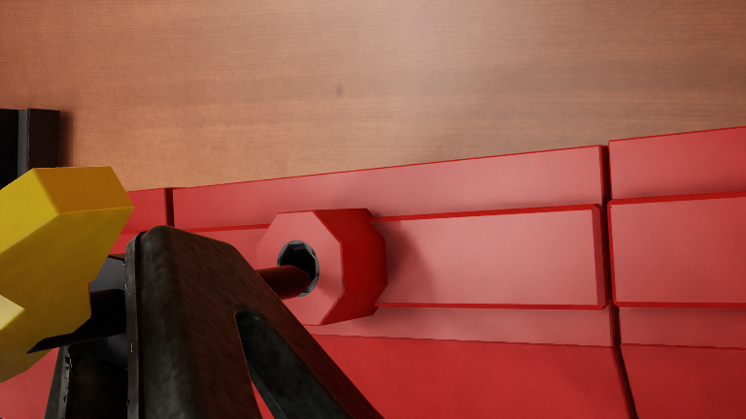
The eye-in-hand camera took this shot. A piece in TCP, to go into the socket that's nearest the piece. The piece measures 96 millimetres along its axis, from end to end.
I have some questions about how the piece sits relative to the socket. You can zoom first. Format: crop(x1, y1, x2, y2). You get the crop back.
crop(230, 190, 390, 350)
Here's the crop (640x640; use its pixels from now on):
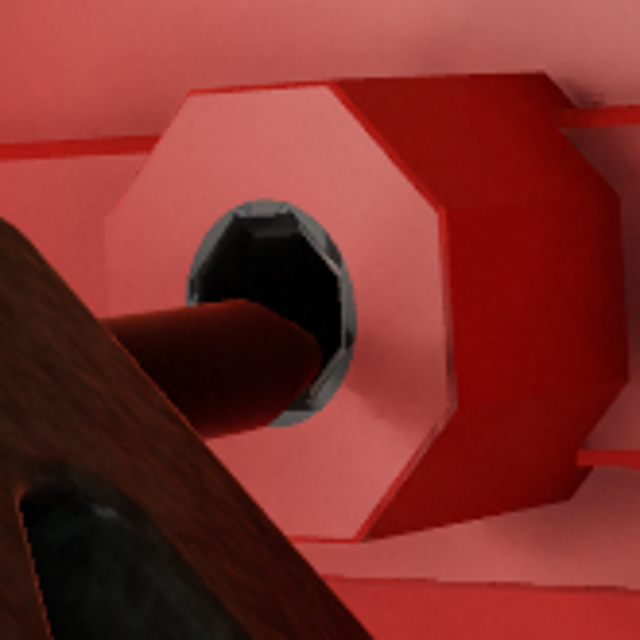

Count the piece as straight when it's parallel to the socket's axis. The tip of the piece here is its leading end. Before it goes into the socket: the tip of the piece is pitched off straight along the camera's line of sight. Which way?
Away from the lens

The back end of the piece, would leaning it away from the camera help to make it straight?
Yes

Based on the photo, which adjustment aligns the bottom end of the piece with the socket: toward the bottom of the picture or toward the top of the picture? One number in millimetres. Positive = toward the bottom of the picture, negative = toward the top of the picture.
-2.2

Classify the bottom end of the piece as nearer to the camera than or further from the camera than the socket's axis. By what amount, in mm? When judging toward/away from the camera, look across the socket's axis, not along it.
nearer, 3.3 mm

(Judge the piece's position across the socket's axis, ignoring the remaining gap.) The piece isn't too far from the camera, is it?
No, it isn't.
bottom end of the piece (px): [299, 355]
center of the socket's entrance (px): [269, 313]
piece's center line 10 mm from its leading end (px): [197, 373]
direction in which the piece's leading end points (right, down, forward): [0.38, 0.00, 0.92]
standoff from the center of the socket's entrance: 1.9 mm
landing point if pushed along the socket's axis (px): [326, 352]
